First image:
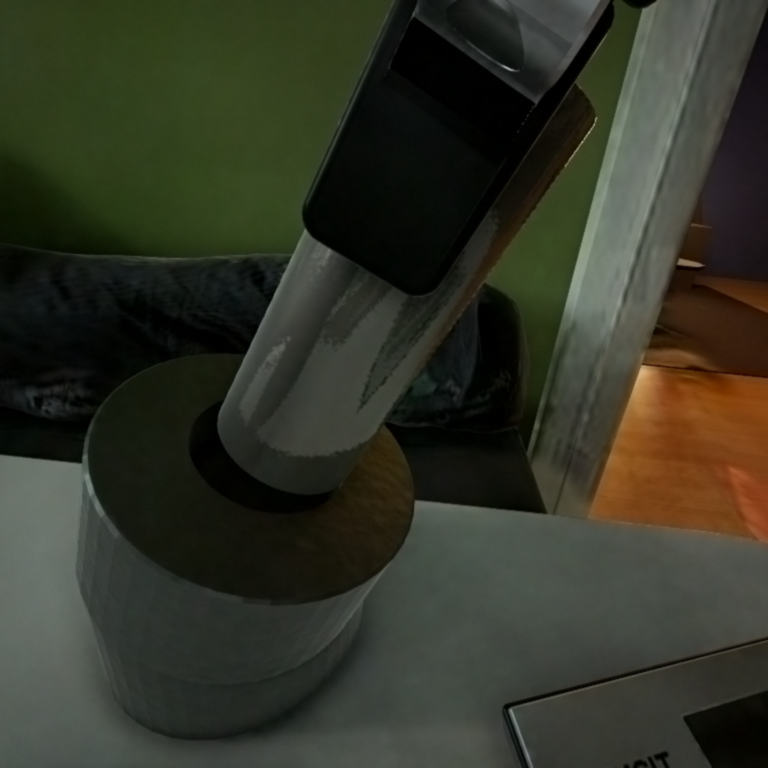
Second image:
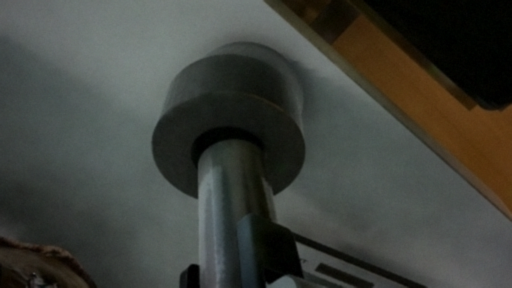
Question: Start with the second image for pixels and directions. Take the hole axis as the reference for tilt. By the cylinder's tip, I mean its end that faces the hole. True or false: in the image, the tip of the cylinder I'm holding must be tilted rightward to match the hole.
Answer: True

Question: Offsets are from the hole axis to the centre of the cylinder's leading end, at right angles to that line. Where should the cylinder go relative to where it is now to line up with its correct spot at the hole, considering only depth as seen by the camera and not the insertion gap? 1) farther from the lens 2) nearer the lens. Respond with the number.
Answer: 2

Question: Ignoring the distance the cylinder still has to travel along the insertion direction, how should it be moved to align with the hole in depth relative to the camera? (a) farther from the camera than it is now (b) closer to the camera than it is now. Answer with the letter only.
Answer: b

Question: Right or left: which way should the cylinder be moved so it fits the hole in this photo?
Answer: left
